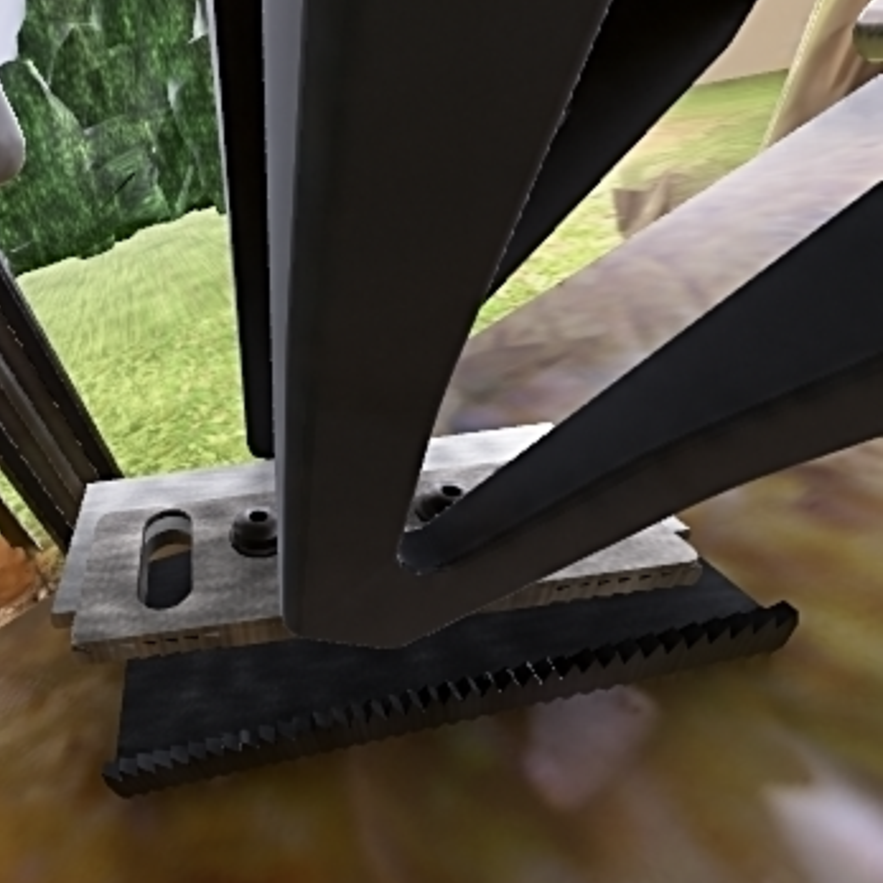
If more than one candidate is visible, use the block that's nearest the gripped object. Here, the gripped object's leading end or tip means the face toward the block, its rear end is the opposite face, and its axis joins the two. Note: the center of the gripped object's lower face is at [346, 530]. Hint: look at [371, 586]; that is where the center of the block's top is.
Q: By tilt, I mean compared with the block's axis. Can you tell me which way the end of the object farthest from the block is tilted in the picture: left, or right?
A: Right

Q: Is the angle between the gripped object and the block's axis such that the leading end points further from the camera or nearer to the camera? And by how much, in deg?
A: Nearer, 2 degrees

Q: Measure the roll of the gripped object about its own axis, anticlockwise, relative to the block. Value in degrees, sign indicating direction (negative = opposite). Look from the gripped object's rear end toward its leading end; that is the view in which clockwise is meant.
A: -1

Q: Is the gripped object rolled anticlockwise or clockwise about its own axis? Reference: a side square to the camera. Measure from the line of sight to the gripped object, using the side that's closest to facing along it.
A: Anticlockwise

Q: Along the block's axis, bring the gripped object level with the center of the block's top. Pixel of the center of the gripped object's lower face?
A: [359, 589]
